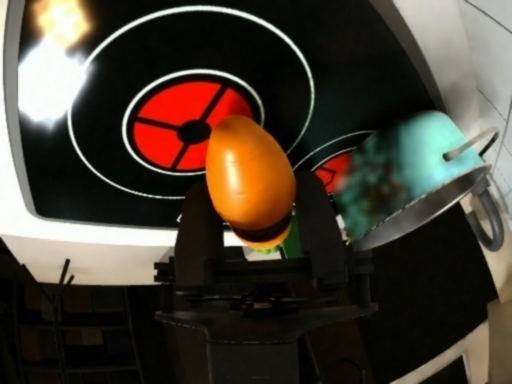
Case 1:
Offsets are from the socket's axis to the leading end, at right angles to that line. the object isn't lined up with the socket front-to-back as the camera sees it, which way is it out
forward, toward the camera
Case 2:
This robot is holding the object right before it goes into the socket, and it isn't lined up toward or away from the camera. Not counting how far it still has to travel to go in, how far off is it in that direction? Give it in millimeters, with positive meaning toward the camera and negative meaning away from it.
+2.3 mm
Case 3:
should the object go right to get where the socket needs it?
no
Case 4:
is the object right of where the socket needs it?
yes
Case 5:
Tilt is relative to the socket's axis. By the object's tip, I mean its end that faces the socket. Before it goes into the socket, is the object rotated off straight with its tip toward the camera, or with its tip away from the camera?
It's rotated with its tip away from the camera.
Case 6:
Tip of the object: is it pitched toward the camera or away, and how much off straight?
Away, 3°
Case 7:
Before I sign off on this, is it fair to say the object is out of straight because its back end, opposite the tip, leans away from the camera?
No
